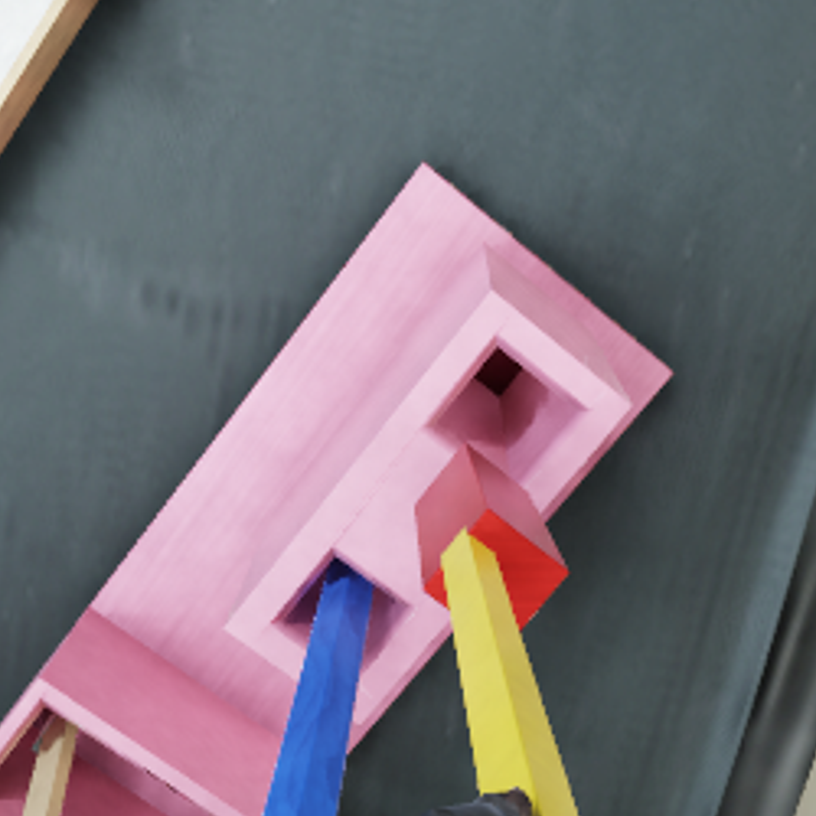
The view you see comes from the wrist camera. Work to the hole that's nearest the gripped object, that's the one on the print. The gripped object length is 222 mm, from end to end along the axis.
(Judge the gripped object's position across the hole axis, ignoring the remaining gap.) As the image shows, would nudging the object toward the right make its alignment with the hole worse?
No
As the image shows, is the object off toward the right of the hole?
No
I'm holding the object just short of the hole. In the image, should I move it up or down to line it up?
up
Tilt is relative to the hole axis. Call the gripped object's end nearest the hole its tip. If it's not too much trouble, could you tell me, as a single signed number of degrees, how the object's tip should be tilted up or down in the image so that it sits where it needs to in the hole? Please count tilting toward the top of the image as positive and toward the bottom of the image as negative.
+4.4°
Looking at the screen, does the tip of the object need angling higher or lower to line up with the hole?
Higher
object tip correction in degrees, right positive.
2.8
